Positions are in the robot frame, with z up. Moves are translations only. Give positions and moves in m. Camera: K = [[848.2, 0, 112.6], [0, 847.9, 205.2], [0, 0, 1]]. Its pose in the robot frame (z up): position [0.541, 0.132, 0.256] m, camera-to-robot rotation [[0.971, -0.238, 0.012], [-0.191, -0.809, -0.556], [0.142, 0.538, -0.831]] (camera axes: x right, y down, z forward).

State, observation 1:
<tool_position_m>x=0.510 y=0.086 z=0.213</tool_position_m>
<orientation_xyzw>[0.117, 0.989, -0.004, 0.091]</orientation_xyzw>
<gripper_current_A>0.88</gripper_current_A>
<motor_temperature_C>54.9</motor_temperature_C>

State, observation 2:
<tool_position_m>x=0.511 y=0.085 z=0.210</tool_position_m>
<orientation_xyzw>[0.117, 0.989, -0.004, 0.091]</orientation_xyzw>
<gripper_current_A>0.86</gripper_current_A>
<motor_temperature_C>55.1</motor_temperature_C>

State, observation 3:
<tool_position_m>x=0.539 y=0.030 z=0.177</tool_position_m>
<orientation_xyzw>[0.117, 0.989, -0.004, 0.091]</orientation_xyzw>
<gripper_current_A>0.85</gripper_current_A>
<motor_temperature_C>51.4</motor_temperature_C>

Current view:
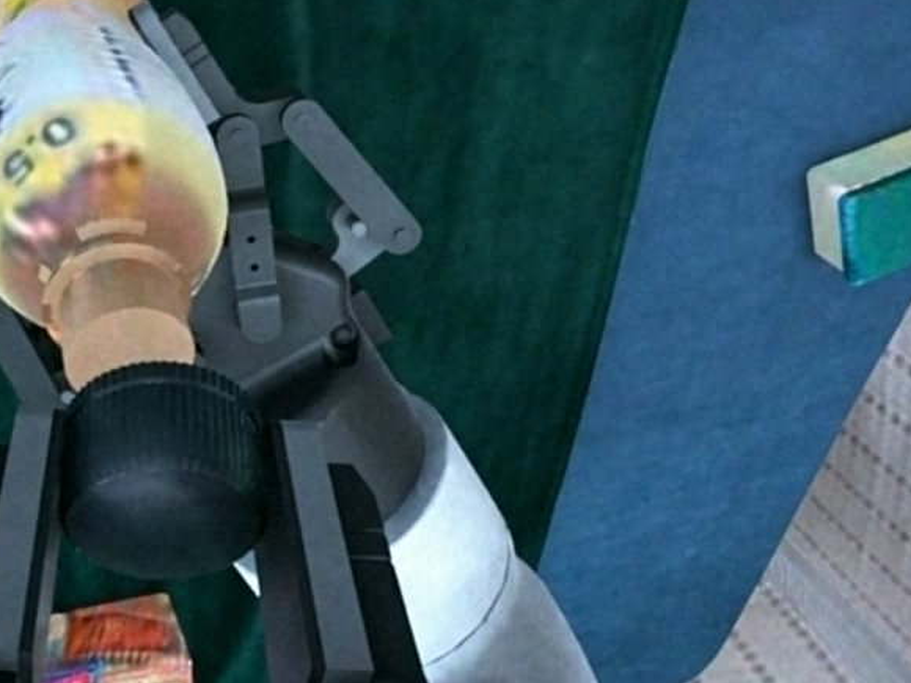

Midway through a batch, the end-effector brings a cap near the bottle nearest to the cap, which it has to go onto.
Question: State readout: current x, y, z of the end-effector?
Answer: x=0.539 y=0.030 z=0.177

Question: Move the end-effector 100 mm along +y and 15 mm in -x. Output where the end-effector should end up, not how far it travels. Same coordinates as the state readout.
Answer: x=0.524 y=0.130 z=0.177

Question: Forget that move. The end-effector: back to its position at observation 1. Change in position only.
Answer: x=-0.029 y=0.056 z=0.036

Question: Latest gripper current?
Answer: 0.85 A

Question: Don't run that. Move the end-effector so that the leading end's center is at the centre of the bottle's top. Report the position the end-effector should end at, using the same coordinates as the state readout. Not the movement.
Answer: x=0.536 y=0.019 z=0.149
